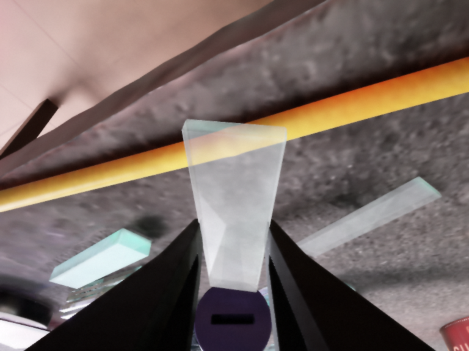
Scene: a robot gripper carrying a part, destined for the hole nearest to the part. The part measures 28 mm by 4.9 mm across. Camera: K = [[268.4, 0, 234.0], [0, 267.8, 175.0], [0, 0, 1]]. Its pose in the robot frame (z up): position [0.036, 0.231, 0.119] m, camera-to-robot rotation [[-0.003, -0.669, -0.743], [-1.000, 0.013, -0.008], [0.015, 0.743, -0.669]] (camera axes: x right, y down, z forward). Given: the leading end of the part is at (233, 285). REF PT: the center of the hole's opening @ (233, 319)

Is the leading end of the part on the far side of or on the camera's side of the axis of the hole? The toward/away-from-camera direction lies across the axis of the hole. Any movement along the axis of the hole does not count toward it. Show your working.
Leading end at (233, 285), hole at (233, 319)
Gap along the axis ≈ 34.3 mm
Pushed straight in, it lands at (233, 303)
Its miss has a component of 15.5 px away from the camera
Scale that way ≈ 1.59 px/mm
Offset = 15.5 / 1.59 = 9.7 mm
Final answer: Far side
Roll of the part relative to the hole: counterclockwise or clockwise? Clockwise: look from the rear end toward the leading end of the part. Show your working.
Across its leading end, its midline runs from (210, 282) to (257, 288)
Matched to the hole, that would run from (210, 285) to (257, 285)
So it's rolled about 8° clockwise
Final answer: Clockwise
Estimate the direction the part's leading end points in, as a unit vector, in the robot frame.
[-1.00, 0.01, -0.01]
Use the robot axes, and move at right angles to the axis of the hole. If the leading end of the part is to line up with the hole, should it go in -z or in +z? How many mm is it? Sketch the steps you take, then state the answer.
Move right ≈ -0.2 mm, along [-0.01, -1.00, 0.03]
Move away from the camera ≈ -9.8 mm, along [0.00, -0.03, -1.00]
z: -0.2 × 0.03 + -9.8 × -1.0 = 9.8 mm
Final answer: +z, 9.8 mm
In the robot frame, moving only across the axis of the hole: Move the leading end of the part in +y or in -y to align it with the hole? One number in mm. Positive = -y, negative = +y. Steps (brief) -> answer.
Move right ≈ -0.2 mm, along [-0.01, -1.00, 0.03]
Move away from the camera ≈ -9.8 mm, along [0.00, -0.03, -1.00]
y: -0.2 × -1.0 + -9.8 × -0.03 = 0.5 mm
Final answer: -0.5
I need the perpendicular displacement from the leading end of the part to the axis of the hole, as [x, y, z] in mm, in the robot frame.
[0.0, 0.5, 9.8]
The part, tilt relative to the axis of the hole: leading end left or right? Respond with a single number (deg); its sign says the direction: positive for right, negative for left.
0
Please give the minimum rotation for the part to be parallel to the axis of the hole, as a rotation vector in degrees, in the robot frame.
[0, 0, 0]
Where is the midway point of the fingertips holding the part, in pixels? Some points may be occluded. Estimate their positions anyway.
(233, 230)
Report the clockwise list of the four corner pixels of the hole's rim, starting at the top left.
(211, 314), (254, 313), (255, 323), (210, 324)
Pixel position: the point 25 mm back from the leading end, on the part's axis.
(233, 268)
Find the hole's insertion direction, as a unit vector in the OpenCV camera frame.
[-0.01, 0.67, 0.74]
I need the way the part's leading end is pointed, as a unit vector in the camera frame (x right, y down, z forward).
[0.00, 0.66, 0.75]
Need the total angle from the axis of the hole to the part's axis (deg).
1°
